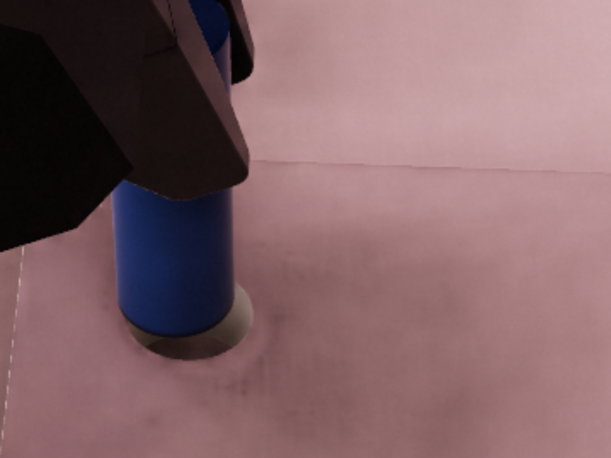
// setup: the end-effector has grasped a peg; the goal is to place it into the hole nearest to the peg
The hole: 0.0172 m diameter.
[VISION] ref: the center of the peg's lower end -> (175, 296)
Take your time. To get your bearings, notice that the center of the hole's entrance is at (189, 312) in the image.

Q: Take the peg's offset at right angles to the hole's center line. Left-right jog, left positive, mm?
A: -1.8 mm

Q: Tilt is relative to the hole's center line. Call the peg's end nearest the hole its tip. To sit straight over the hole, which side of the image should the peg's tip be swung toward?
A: Left

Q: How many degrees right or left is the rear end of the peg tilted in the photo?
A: 2° left.

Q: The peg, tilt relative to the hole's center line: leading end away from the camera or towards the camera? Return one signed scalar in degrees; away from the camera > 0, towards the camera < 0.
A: +1
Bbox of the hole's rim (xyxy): [126, 267, 252, 359]
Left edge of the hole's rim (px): (125, 312)
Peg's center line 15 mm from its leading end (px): (173, 220)
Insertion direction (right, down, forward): [-0.02, 0.69, 0.72]
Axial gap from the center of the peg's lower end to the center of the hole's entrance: 3.3 mm
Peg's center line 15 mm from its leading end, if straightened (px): (176, 219)
